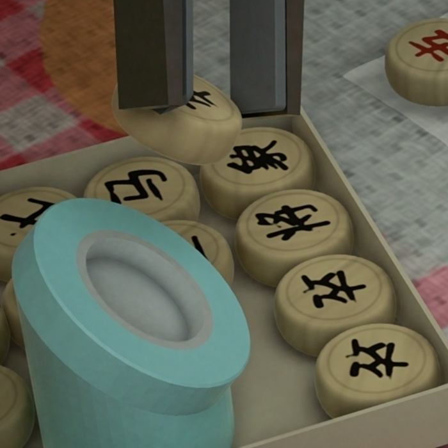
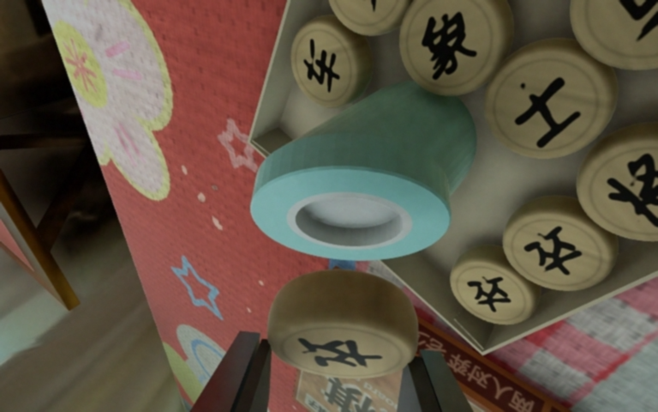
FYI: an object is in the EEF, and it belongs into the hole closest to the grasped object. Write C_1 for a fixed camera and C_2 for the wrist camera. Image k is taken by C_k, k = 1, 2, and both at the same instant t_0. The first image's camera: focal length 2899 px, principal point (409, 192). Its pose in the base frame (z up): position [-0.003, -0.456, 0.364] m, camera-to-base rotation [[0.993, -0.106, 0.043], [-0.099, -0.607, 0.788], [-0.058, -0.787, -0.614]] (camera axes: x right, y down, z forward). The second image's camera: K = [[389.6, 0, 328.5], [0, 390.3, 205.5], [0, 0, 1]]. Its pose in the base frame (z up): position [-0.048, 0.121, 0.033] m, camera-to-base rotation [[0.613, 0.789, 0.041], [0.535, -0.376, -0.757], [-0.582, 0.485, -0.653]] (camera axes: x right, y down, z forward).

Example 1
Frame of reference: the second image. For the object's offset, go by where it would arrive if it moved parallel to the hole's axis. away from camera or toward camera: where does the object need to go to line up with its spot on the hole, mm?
away from camera, 20.4 mm

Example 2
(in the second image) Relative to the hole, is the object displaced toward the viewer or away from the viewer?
Toward the viewer

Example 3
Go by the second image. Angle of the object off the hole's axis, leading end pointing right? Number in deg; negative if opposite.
0

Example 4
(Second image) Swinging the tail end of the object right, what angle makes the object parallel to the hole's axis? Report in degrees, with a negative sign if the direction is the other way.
0

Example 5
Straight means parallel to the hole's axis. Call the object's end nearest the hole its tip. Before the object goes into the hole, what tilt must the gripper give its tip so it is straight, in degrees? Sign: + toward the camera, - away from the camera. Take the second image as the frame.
+13°
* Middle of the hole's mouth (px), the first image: (145, 289)
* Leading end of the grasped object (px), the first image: (166, 134)
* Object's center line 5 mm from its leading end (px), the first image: (175, 115)
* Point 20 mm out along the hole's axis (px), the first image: (194, 227)
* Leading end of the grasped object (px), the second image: (344, 301)
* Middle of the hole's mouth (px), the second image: (348, 224)
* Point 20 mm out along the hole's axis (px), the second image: (344, 293)
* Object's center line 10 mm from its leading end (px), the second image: (340, 350)
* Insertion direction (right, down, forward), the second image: [0.08, -0.87, 0.49]
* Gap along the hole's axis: 27.7 mm
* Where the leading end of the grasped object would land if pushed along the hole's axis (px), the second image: (350, 186)
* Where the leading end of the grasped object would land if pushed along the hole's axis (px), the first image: (99, 220)
